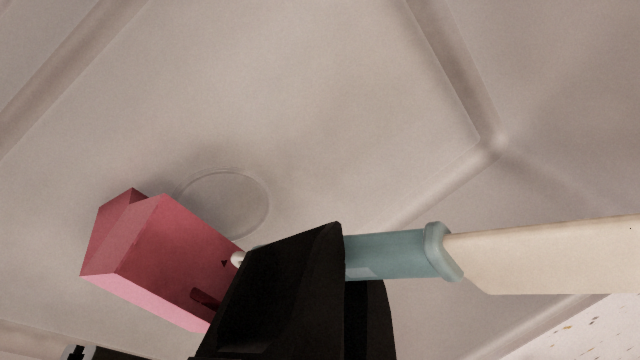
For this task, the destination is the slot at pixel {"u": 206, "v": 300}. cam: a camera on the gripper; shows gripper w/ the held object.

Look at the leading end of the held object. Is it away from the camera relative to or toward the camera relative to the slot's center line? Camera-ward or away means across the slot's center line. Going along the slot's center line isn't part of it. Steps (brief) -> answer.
Leading end at (237,264), slot at (206,300)
Gap along the axis ≈ 4.2 mm
Pushed straight in, it lands at (229,264)
Its miss has a component of 21.2 px away from the camera
Scale that way ≈ 2.56 px/mm
Offset = 21.2 / 2.56 = 8.3 mm
Answer: away
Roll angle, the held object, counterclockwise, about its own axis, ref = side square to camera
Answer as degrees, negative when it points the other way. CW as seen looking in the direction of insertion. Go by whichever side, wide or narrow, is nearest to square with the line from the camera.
-31
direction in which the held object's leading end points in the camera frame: [-0.78, 0.18, 0.60]
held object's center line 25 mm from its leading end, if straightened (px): (292,259)
